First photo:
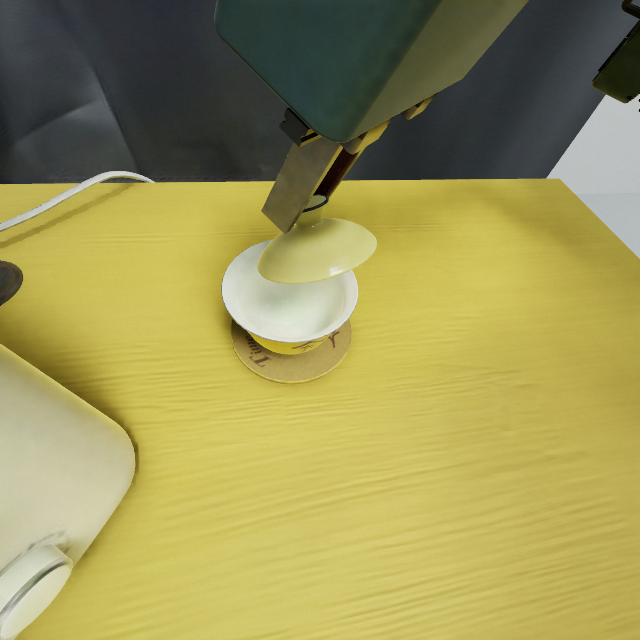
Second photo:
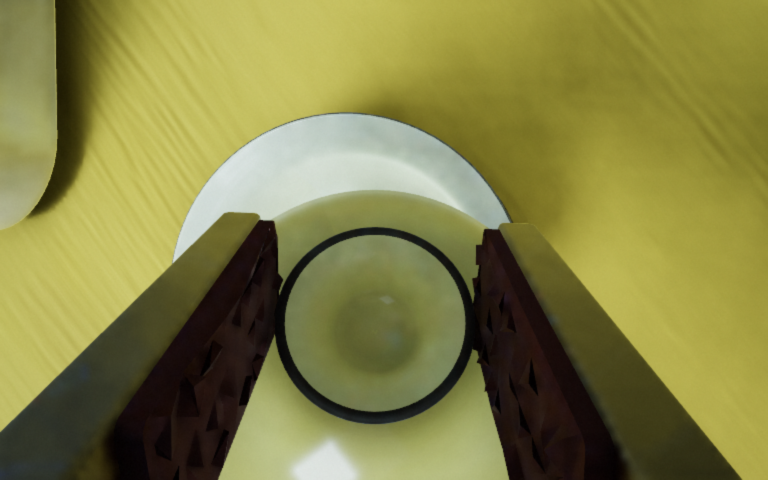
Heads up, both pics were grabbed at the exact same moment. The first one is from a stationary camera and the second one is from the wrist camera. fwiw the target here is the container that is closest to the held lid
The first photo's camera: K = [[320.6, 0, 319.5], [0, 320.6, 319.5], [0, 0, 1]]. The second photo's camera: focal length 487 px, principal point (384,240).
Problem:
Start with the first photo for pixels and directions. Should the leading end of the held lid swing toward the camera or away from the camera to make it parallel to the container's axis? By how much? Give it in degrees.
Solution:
away, 20°
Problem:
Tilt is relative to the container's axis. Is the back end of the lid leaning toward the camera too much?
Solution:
No
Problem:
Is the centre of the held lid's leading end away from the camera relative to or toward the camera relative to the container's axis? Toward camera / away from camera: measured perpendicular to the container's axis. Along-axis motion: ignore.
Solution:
away
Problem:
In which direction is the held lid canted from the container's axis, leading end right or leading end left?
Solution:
right
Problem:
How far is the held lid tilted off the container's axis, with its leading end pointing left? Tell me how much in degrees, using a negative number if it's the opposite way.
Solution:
-17
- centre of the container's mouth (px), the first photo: (291,284)
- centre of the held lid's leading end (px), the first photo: (316,253)
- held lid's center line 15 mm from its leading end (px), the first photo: (310,230)
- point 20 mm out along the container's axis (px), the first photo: (291,262)
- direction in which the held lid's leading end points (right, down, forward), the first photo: [0.21, 0.79, 0.57]
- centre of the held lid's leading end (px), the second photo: (374,358)
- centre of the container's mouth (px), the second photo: (339,294)
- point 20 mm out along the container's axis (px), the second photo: (317,305)
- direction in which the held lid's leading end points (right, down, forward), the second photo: [-0.02, 0.41, 0.91]
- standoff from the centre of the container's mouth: 23 mm
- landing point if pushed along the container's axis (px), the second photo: (389,336)
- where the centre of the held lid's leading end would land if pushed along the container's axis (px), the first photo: (313,278)
